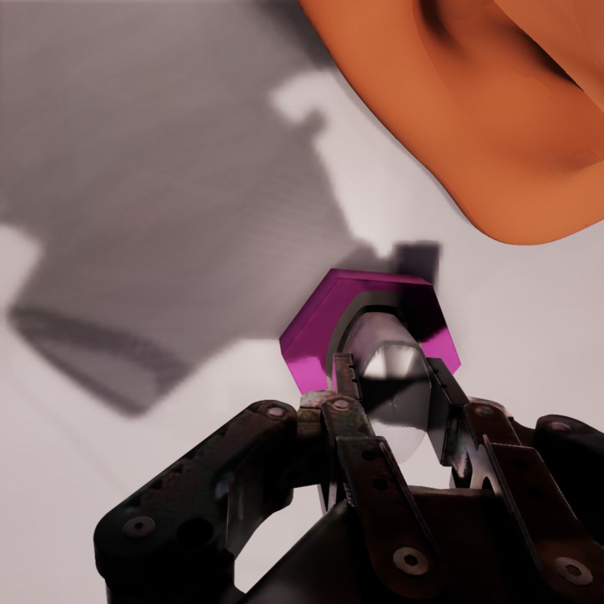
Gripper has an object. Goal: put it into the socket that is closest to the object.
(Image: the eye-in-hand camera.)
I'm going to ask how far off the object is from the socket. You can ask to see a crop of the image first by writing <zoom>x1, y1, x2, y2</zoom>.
<zoom>270, 280, 480, 490</zoom>
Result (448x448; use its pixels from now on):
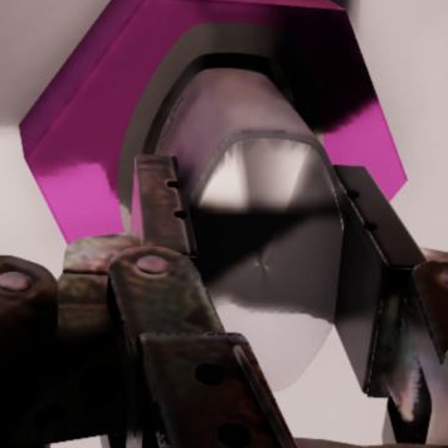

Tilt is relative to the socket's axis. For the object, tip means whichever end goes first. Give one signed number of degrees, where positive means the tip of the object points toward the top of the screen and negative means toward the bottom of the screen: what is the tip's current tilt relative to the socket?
-5.2

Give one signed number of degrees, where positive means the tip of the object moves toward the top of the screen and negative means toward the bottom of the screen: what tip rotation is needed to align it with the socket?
5.2

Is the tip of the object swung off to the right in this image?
Yes.

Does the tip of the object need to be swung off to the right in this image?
No.

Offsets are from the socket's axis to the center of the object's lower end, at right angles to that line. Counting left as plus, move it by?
-1.6 mm

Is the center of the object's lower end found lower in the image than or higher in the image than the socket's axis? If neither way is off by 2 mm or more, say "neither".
neither

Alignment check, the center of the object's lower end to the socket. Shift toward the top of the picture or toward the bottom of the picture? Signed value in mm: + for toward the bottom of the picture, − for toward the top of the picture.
1.1
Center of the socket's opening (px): (221, 170)
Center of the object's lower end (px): (222, 177)
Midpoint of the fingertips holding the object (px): (243, 212)
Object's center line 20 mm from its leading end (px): (237, 211)
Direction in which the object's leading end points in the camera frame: [0.02, -0.18, 0.98]
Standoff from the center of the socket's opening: 6.6 mm
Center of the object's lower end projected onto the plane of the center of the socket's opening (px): (214, 165)
